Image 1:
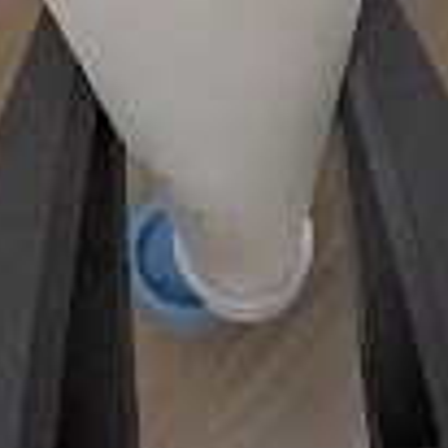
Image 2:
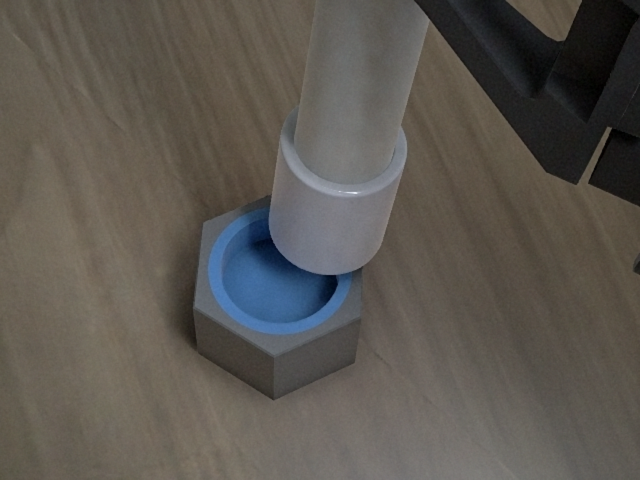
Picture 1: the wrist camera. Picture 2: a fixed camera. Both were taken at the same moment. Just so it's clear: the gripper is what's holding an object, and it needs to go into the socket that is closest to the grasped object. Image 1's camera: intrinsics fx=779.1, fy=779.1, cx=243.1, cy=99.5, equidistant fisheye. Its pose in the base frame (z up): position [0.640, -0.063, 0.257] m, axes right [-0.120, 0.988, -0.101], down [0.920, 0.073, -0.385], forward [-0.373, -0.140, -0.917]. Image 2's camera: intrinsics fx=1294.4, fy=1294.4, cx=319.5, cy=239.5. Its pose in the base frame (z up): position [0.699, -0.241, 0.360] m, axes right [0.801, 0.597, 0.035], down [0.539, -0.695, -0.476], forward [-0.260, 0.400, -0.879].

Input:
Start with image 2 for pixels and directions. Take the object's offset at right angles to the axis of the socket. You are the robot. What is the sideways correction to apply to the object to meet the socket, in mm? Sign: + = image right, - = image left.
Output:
-12.4 mm

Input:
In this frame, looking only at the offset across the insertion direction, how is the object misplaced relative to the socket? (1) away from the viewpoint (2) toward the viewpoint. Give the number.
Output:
1

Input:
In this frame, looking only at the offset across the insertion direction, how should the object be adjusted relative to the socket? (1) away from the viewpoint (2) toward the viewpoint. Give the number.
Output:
2

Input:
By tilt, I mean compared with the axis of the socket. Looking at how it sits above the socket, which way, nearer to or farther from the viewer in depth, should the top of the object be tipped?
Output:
Toward the viewer

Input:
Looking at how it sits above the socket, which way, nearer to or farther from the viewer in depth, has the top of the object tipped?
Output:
Away from the viewer

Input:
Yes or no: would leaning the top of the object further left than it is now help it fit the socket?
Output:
yes

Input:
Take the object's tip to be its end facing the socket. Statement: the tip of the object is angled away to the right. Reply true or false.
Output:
false
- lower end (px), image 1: (246, 265)
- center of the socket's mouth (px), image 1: (191, 250)
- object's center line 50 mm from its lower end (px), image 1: (242, 233)
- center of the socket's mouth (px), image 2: (280, 268)
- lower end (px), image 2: (326, 226)
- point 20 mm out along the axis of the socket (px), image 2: (280, 235)
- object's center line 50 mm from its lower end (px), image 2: (348, 123)
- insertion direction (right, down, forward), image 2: [-0.04, 0.48, 0.88]
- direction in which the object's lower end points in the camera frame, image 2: [-0.11, 0.51, 0.85]
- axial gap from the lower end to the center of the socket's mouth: 3.5 mm
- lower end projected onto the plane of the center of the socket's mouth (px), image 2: (325, 232)
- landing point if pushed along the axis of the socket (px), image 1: (247, 267)

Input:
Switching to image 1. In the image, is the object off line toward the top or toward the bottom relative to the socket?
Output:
Toward the bottom

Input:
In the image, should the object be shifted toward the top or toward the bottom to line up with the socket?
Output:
Toward the top

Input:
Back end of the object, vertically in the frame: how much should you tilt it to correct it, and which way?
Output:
2°, up
